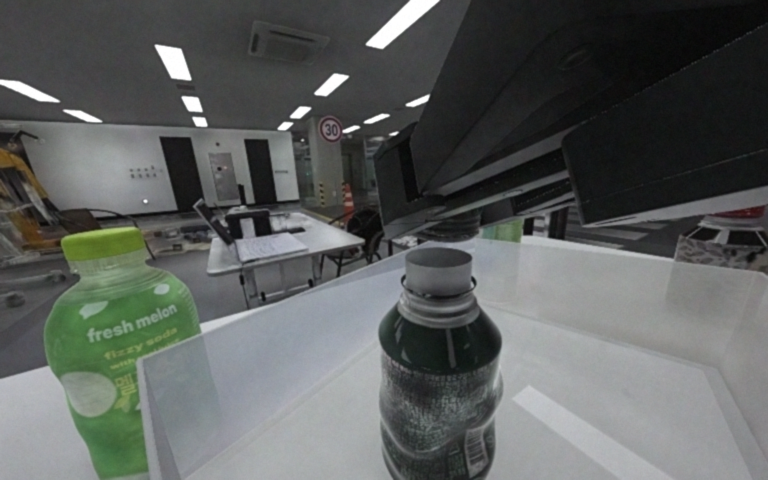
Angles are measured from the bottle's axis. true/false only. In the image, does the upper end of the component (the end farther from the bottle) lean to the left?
false

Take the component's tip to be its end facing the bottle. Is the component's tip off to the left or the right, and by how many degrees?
The left, 7°

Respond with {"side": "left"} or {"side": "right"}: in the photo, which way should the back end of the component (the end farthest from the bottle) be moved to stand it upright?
{"side": "left"}

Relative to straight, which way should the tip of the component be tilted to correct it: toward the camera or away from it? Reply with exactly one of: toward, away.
toward
